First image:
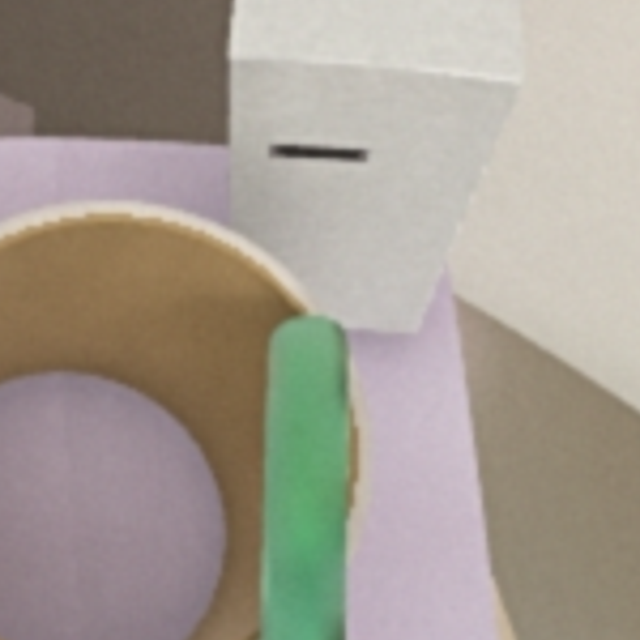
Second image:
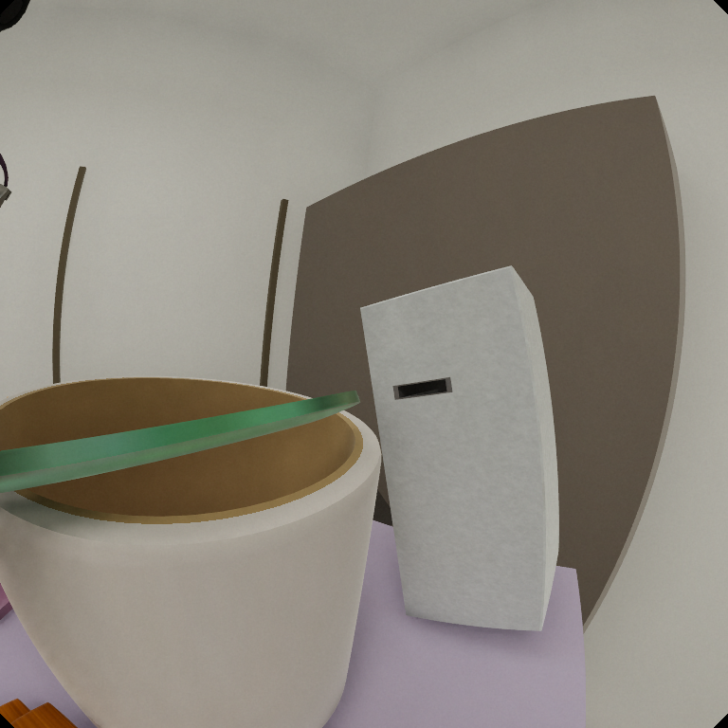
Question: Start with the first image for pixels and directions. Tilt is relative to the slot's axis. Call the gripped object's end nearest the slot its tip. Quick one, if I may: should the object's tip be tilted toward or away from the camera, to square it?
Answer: Away
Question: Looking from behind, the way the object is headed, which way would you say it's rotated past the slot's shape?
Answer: Counterclockwise.
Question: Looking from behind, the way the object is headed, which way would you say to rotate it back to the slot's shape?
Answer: Clockwise.
